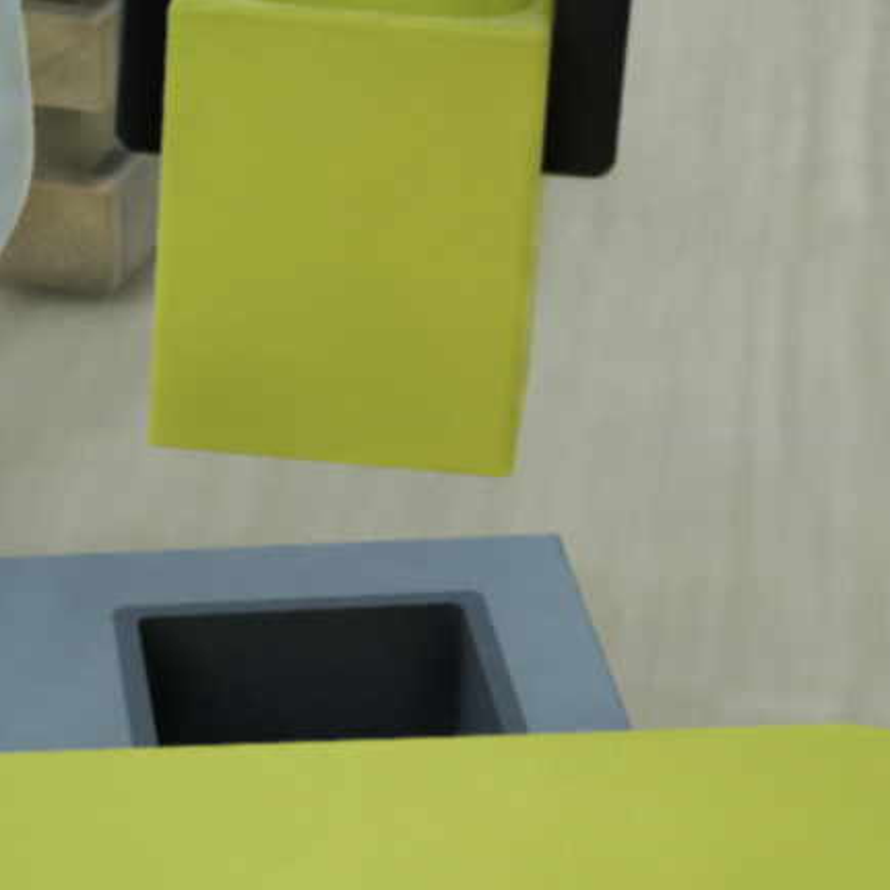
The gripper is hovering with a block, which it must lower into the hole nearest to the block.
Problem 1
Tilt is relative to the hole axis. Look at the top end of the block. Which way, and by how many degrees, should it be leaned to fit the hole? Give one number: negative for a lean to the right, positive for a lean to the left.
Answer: +2.4°

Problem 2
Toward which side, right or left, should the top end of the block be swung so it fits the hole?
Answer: left

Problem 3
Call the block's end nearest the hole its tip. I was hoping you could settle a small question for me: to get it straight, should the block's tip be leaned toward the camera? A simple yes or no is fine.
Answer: No

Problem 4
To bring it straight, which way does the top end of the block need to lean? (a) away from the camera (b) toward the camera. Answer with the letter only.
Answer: b

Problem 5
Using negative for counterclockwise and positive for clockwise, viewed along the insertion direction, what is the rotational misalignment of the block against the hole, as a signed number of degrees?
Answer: +13.1°

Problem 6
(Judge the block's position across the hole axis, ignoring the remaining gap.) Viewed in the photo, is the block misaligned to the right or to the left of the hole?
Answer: Right

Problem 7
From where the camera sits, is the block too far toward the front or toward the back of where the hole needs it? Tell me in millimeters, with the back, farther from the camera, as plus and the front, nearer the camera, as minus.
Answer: -12 mm

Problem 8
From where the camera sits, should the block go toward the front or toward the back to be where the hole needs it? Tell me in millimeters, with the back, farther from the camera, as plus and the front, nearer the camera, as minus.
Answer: +12 mm

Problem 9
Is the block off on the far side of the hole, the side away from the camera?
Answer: No
